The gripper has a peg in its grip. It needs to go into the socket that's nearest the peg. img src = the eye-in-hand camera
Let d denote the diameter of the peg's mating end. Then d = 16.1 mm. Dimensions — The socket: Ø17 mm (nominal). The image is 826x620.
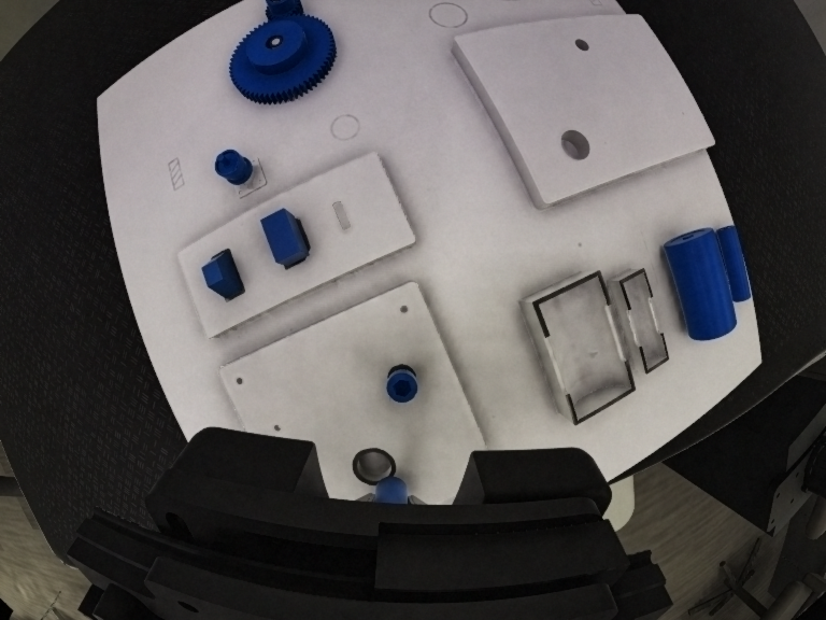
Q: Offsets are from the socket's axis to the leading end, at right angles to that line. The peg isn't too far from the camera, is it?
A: Yes, it is.

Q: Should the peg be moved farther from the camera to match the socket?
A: No

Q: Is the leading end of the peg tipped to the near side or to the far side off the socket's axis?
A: far side

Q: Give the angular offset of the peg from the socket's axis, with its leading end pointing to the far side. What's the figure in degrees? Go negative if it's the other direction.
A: 10

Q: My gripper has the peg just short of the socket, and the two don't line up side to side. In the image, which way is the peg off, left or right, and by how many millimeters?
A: Right, 9.8 mm

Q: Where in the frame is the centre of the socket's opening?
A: (374, 467)

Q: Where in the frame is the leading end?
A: (391, 490)

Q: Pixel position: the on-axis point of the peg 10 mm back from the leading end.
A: (391, 498)

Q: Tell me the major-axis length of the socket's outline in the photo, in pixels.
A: 34 px

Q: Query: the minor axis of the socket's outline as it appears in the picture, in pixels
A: 29 px

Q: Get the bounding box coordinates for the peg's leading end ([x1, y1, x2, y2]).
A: [375, 476, 407, 504]

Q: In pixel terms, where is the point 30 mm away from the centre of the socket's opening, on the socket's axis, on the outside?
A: (369, 498)

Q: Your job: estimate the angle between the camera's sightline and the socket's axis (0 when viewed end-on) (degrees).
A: 28 degrees

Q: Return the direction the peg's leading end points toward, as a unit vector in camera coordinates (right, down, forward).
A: [-0.04, 0.12, 0.99]

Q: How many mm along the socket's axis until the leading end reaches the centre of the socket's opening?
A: 4.7 mm

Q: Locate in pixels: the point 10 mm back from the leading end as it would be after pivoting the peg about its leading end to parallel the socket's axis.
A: (391, 501)

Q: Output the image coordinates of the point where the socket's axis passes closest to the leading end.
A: (373, 471)

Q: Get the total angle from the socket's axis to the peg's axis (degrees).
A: 10 degrees
